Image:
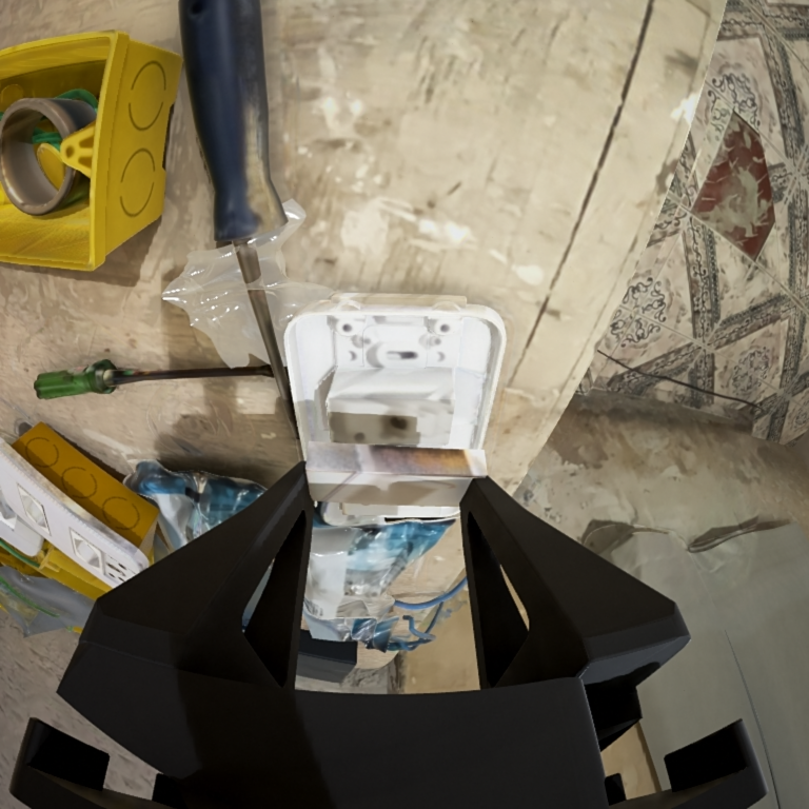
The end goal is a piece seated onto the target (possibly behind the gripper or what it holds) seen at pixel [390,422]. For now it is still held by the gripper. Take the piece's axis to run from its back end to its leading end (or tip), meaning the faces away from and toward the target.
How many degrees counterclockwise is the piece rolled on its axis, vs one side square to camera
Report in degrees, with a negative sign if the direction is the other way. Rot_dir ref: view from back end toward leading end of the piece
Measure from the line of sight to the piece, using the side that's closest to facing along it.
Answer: -7
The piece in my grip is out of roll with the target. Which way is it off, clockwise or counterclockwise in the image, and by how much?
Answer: Clockwise, by 6°.
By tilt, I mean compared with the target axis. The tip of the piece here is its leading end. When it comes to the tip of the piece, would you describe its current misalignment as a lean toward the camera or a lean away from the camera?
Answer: Toward
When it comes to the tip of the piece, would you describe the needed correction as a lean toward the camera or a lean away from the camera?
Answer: Away
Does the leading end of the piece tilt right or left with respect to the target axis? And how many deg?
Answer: 1° left
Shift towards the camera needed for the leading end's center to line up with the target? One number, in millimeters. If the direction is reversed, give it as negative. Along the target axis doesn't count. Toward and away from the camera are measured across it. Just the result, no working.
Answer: -12.1
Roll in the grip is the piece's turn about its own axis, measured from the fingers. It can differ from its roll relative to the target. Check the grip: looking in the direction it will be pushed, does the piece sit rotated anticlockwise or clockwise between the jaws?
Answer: It sits rotated clockwise between the jaws.
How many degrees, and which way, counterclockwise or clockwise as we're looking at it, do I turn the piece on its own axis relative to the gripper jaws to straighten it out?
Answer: 6 degrees counterclockwise
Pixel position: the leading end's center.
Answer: [391, 469]
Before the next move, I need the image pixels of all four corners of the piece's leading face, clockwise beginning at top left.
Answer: [306, 440], [484, 449], [457, 491], [312, 485]
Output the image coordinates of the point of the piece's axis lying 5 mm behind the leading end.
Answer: [391, 485]
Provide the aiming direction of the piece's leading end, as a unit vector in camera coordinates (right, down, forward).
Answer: [-0.02, -0.81, 0.58]
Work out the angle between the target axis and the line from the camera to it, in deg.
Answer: 42
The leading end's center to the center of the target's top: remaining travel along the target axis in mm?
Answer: 33.6 mm
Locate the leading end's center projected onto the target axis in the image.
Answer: [389, 495]
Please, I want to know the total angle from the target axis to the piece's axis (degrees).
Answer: 15
